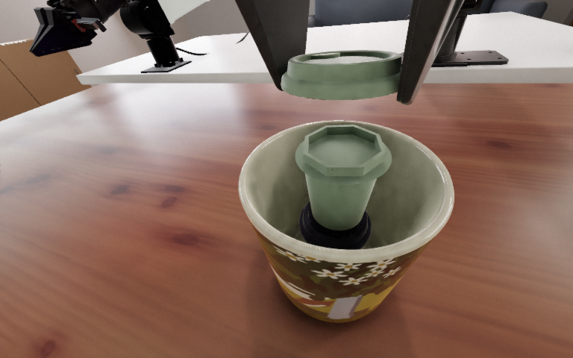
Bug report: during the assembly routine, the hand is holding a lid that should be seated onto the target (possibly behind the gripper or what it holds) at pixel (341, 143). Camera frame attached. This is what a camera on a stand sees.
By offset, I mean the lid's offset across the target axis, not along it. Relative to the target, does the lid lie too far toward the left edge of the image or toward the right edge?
It lies too far toward the left edge.

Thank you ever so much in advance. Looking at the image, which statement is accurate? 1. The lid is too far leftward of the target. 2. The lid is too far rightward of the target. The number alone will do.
1

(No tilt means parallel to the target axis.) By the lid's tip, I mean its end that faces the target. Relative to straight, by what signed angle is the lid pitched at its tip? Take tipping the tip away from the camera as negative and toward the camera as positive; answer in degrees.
+6°

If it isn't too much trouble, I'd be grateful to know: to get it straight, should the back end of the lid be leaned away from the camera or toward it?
Toward

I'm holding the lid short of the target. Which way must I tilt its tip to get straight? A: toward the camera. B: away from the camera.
B
